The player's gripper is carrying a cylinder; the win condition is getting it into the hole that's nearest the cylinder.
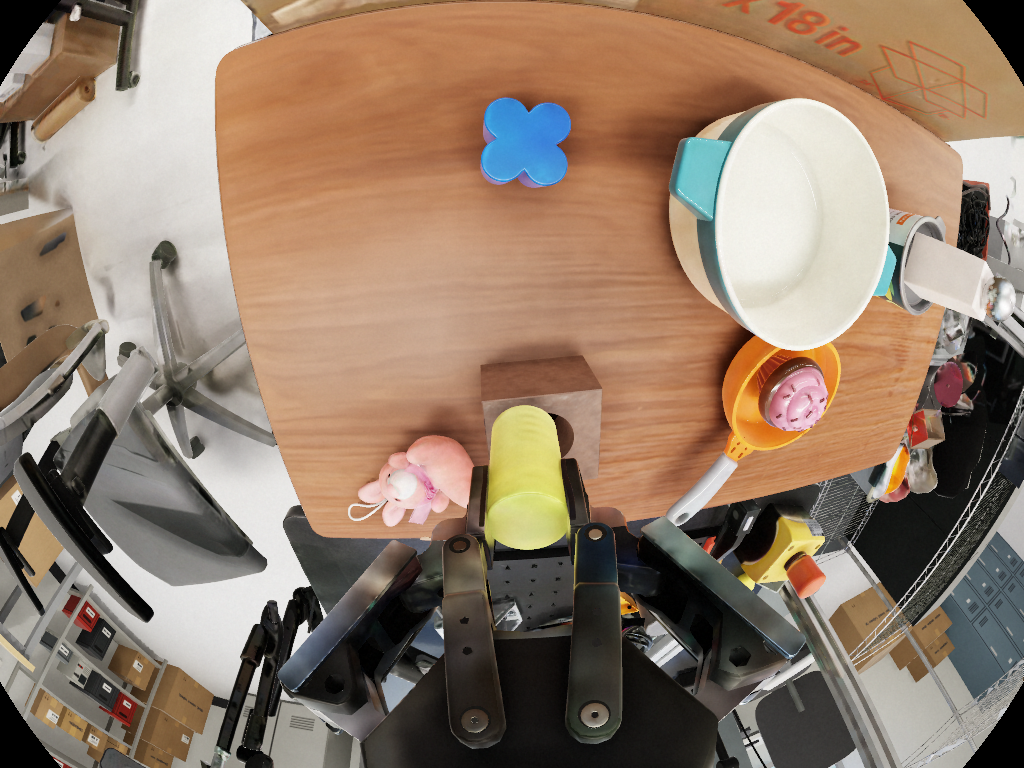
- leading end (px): (524, 432)
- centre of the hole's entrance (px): (542, 440)
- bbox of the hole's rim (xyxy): [511, 413, 574, 465]
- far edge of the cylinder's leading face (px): (529, 457)
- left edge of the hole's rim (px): (511, 447)
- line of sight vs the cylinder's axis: 34.0 degrees
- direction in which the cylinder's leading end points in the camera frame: [0.00, -0.46, 0.89]
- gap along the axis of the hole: 9 mm
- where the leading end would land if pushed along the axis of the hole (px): (522, 421)
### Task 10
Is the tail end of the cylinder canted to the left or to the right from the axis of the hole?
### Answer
left
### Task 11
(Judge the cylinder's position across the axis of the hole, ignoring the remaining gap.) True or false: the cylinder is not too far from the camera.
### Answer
True
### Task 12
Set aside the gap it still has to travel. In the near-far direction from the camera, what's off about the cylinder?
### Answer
It's too near the camera.
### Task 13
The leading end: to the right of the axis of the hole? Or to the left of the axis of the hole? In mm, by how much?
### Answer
8 mm left
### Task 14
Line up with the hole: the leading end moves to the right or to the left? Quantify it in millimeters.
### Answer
8 mm right
